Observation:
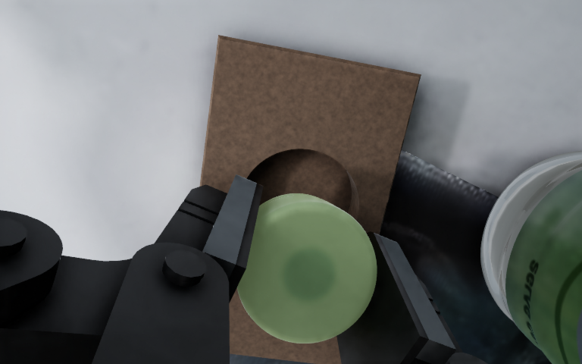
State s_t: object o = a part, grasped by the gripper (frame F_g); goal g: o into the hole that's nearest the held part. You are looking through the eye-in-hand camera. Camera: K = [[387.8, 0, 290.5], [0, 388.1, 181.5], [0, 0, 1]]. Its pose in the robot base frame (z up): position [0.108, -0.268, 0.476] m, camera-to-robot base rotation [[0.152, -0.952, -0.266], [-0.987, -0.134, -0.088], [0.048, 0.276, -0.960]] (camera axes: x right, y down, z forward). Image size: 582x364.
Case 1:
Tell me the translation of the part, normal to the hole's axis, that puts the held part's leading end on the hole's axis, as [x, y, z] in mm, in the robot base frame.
[4.9, -1.4, 0.0]
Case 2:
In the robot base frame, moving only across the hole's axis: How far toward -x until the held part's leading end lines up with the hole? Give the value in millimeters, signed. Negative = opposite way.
-4.9
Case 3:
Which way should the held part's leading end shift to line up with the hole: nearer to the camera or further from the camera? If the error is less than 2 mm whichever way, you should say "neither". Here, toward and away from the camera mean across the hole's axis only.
Nearer
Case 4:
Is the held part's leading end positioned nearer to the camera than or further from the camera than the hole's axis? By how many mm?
4.3 mm further
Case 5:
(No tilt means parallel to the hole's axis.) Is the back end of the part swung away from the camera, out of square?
No
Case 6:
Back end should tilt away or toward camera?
away
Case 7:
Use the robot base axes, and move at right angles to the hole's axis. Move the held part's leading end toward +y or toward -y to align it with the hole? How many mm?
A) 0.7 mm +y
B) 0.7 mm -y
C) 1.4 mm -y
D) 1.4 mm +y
C
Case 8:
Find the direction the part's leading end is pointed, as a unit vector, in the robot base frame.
[-0.24, 0.06, -0.97]
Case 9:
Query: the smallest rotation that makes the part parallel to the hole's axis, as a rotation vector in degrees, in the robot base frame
[-3, -14, 0]
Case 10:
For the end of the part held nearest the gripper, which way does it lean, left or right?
right
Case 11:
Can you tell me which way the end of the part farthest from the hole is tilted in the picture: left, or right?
Right
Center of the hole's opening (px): [299, 208]
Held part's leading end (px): [295, 253]
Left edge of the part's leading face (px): [235, 265]
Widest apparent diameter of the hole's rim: 121 px
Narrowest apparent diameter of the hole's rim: 113 px
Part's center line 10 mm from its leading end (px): [302, 264]
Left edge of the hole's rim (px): [239, 218]
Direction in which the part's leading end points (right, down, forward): [-0.14, -0.05, 0.99]
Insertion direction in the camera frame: [-0.05, -0.28, 0.96]
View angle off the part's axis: 16 deg
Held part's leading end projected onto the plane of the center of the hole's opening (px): [291, 223]
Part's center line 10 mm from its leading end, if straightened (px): [298, 274]
